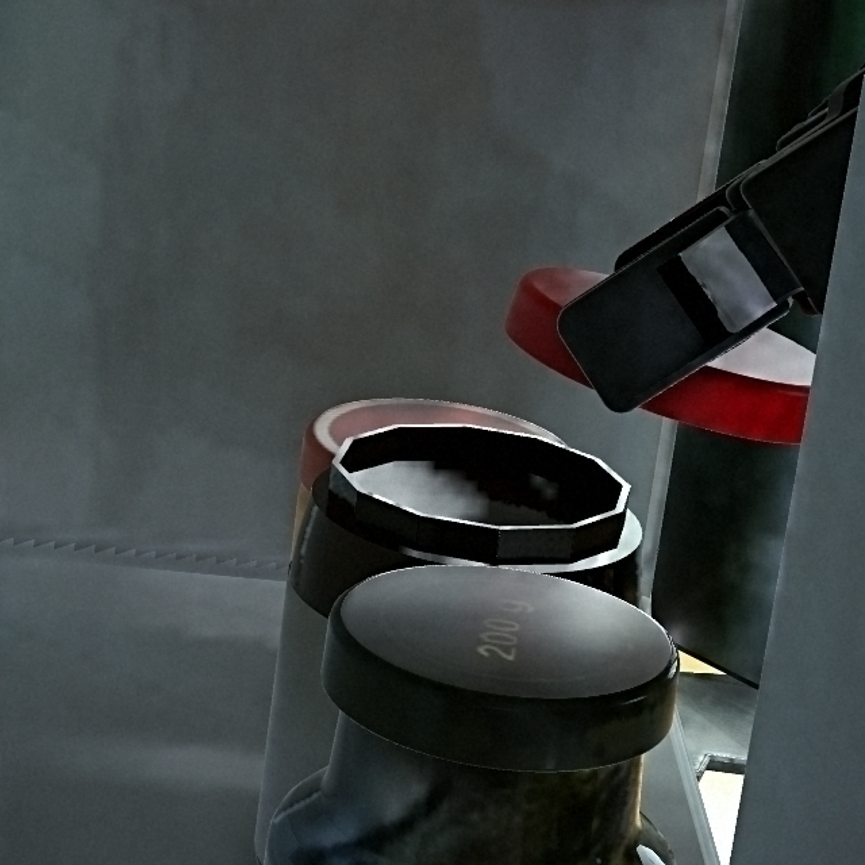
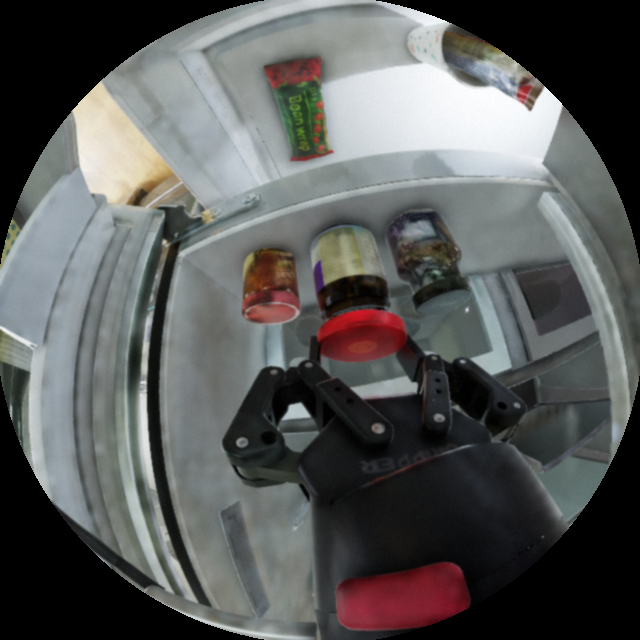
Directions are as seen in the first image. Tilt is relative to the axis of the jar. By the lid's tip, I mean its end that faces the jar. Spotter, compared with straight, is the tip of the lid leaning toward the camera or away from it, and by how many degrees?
Toward the camera, 4.9°
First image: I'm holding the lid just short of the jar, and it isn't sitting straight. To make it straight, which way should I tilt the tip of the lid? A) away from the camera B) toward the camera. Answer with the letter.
A
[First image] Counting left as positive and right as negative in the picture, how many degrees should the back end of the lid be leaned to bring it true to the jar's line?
10.2°
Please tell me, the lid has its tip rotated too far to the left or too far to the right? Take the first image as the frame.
Too far to the left.
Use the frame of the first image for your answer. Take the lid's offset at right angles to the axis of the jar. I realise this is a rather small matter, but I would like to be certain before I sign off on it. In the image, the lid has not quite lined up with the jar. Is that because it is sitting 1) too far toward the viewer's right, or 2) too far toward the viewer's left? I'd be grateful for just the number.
1
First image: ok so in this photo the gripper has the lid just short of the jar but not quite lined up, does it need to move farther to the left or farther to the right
farther to the left
